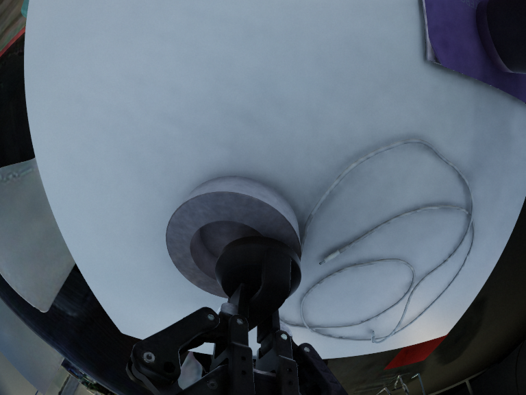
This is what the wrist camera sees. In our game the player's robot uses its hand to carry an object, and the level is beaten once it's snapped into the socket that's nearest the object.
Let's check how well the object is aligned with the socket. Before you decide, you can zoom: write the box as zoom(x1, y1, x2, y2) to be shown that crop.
zoom(90, 120, 330, 360)
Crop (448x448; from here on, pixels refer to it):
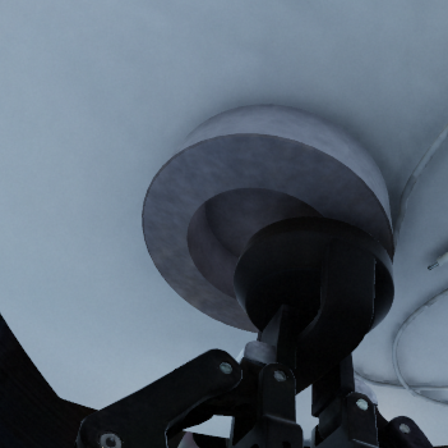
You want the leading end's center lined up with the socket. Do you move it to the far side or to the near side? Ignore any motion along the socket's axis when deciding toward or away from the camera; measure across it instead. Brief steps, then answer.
Leading end at [315, 277], socket at [262, 254]
Gap along the axis ≈ 2.9 mm
Pushed straight in, it lands at [315, 273]
Its miss has a component of 8.1 px to the far side
Scale that way ≈ 1.48 px/mm
Offset = 8.1 / 1.48 = 5.5 mm
Answer: Near side
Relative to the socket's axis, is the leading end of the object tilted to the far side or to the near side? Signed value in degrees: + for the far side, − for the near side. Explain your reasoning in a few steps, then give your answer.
Leading end at [315, 277]
50 mm back along its center line: [304, 359]
If it were straight, that would be at [305, 358]
The difference has a component of 1.2 px to the far side
At about 1.38 px/mm, that's 1.2 / 1.38 = 0.9 mm
Its back end leans asin(0.9 / 50) = 1° that way, so its leading end points to the near side
Answer: -1
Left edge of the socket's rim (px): [186, 236]
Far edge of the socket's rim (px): [254, 305]
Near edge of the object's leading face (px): [330, 216]
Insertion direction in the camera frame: [0.07, -0.43, 0.90]
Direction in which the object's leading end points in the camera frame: [0.08, -0.44, 0.89]
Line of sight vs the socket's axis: 42 degrees
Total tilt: 1 degree
